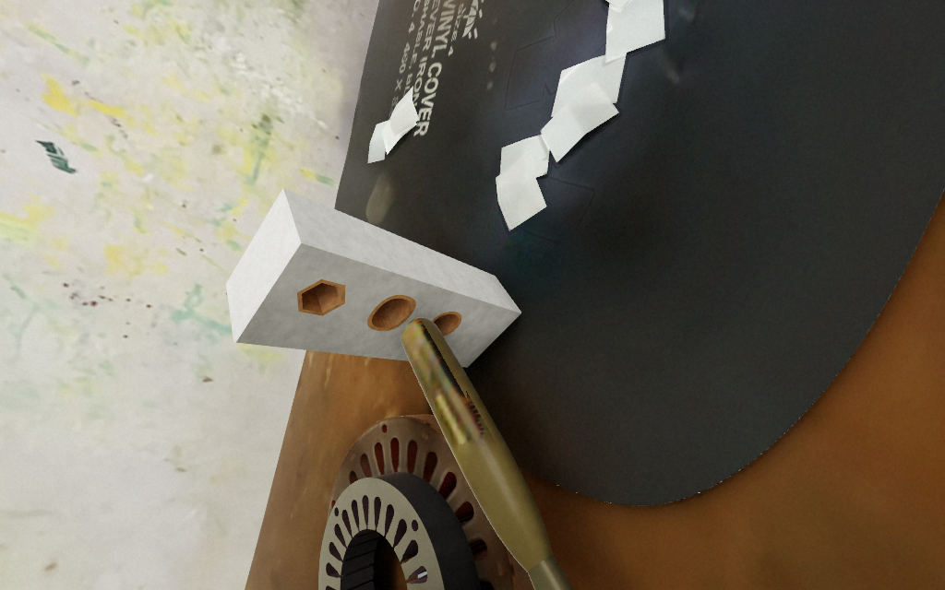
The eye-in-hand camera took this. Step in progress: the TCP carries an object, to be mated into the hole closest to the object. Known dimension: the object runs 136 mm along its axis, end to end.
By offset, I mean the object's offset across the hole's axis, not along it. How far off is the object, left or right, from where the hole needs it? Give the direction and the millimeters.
4.9 mm right
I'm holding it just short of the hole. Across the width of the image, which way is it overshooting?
To the right.
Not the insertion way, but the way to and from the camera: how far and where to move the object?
2.8 mm closer to the camera
